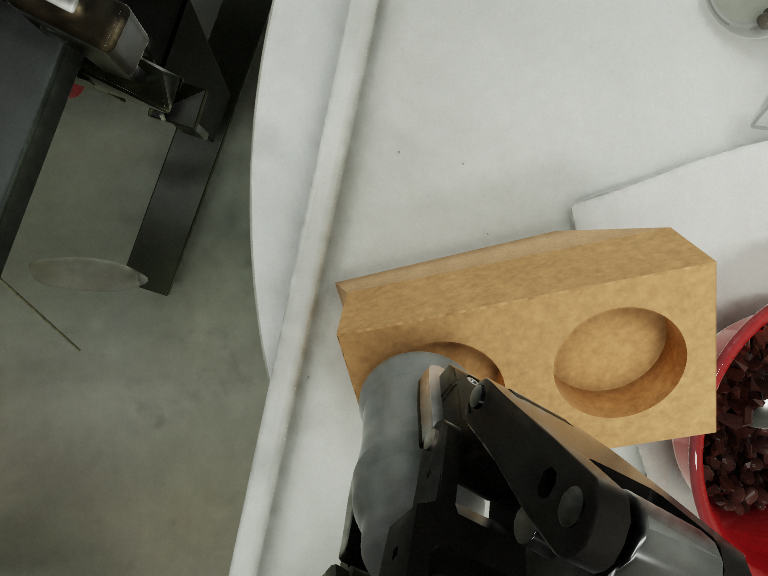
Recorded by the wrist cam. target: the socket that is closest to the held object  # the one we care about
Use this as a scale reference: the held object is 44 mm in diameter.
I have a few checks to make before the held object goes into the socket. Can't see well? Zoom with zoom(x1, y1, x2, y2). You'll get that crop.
zoom(250, 210, 590, 550)
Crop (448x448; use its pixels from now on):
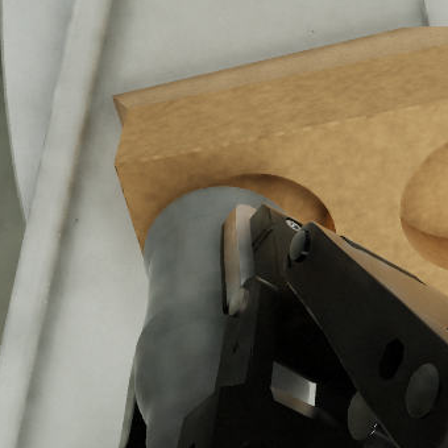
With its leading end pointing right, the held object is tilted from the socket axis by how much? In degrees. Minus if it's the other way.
+1
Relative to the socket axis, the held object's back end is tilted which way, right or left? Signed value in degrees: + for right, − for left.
-1
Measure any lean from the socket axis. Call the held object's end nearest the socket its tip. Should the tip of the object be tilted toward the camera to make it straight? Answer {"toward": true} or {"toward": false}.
{"toward": true}
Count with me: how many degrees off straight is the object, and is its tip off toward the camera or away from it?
4 degrees, away from the camera.
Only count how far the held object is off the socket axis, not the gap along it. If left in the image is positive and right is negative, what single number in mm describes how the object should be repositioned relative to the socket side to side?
-9 mm
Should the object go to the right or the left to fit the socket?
It should go to the right.
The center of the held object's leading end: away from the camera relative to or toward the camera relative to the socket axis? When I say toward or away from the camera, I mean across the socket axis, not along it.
toward
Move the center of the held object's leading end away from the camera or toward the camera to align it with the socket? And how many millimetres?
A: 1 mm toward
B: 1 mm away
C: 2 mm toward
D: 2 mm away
D
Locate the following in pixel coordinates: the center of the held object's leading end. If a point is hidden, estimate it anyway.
[223, 256]
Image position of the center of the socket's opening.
[254, 244]
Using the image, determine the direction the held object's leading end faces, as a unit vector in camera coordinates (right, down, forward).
[0.07, -0.36, 0.93]
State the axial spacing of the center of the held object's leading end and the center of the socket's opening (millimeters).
8 mm
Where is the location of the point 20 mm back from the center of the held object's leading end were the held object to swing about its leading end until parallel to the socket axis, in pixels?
[224, 304]
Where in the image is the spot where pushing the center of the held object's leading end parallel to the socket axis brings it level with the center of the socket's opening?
[223, 240]
